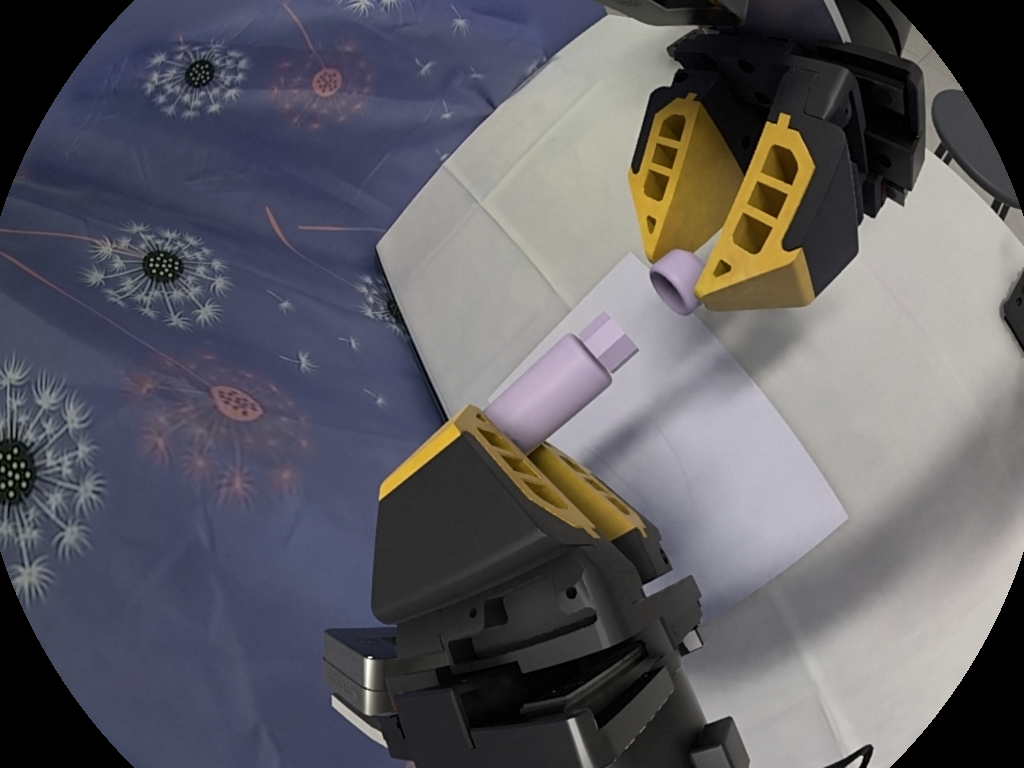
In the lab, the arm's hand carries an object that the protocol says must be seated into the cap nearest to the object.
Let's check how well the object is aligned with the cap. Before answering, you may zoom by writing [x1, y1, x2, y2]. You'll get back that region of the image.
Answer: [400, 170, 730, 500]
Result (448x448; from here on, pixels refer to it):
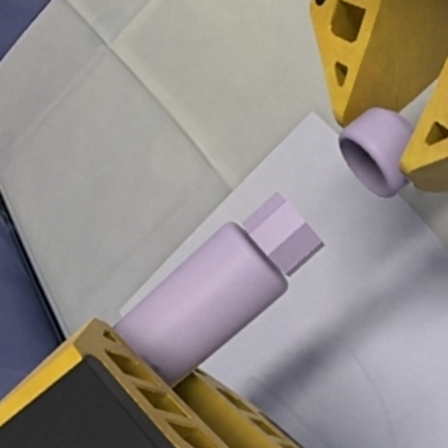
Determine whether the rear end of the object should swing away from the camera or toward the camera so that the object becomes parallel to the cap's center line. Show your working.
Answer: If it were straight, the object would be seen about 79° from end-on
It's seen about 89° from end-on
Its rear end leans 89 - 79 = 10° away from the camera, so its leading end points toward the camera
Answer: Toward
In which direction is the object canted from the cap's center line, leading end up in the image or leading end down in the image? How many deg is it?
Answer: Up, 3°
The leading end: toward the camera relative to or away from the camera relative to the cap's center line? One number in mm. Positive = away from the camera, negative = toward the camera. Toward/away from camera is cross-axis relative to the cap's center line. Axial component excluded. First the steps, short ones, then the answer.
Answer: Leading end at (301,218), cap at (363,167)
Gap along the axis ≈ 23.3 mm
Pushed straight in, it lands at (373,159)
Its miss has a component of 12.6 px toward the camera
Scale that way ≈ 1.4 px/mm
Offset = 12.6 / 1.4 = 9.0 mm
Answer: -9.0
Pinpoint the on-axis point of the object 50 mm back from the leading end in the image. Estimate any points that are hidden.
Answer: (149,353)
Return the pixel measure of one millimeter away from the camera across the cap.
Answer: 1.3
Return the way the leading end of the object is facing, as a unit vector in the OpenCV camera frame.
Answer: [0.70, -0.65, -0.29]
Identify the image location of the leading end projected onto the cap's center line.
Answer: (295,221)
